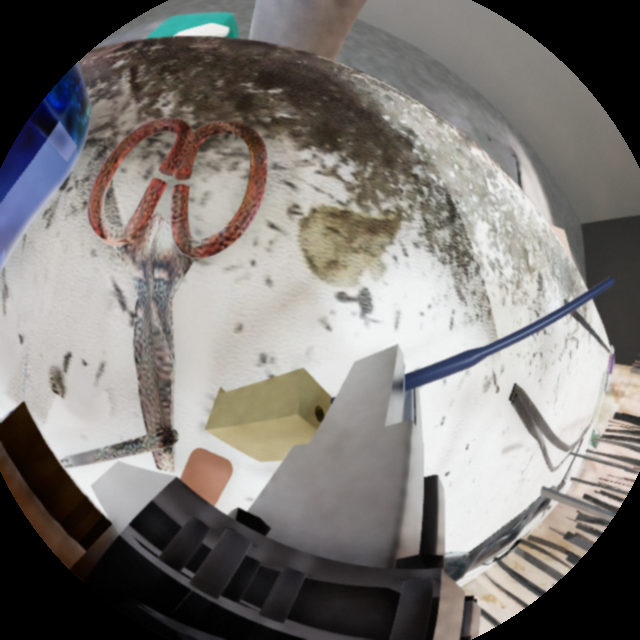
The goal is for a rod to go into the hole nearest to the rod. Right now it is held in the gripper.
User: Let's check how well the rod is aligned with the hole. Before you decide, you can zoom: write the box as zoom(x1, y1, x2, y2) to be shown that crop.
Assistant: zoom(290, 360, 390, 460)
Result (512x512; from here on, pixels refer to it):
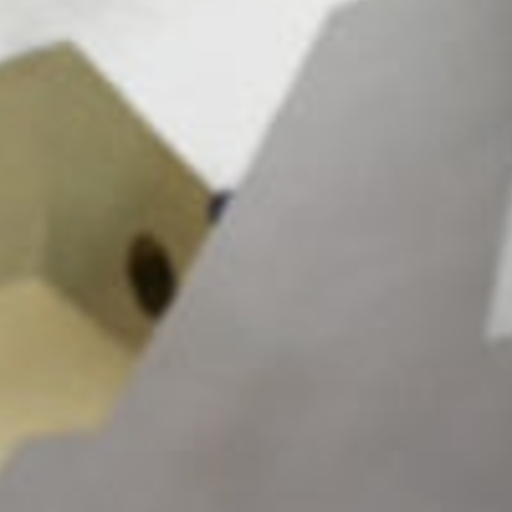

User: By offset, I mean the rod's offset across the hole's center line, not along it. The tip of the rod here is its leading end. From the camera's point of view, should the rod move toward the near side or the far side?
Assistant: Toward the near side.

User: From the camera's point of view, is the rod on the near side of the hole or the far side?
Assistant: The far side.

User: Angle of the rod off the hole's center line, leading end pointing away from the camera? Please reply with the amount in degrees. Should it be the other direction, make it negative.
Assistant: 7

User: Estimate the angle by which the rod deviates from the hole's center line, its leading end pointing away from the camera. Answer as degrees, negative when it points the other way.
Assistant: 7

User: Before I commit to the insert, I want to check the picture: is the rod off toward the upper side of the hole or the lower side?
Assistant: It's off toward the upper side in the picture.

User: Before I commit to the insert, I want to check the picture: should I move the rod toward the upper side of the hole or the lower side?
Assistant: Move it toward the lower side in the picture.

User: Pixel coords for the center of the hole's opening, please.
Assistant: [152, 277]

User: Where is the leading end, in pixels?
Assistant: [229, 225]

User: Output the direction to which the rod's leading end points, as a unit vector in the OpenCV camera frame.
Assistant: [-0.80, 0.39, 0.45]

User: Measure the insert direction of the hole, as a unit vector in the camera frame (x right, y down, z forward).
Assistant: [-0.86, 0.36, 0.36]

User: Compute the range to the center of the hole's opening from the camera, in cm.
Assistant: 8.5 cm

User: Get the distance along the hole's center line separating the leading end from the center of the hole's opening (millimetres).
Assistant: 5 mm

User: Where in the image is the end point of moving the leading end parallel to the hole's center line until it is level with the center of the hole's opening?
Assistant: [159, 243]

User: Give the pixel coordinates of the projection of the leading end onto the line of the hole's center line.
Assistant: [224, 260]

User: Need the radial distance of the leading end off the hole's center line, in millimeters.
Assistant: 3 mm
